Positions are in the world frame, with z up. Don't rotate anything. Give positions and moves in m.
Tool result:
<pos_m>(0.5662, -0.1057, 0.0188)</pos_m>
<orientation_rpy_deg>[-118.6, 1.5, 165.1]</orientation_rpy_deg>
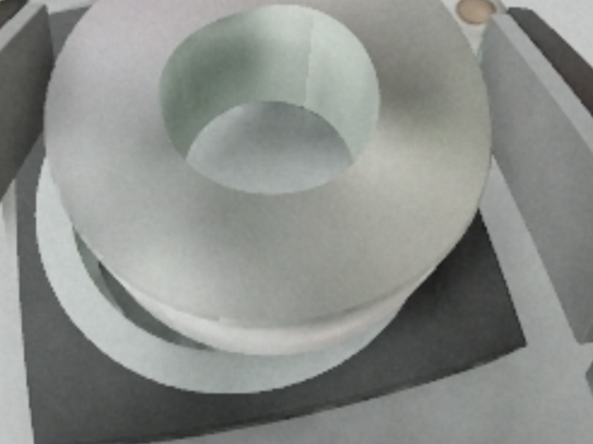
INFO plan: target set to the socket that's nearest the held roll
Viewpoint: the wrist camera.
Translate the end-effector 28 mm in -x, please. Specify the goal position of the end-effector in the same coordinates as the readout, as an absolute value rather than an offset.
(0.5382, -0.1057, 0.0188)

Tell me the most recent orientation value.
[-118.6, 1.5, 165.1]
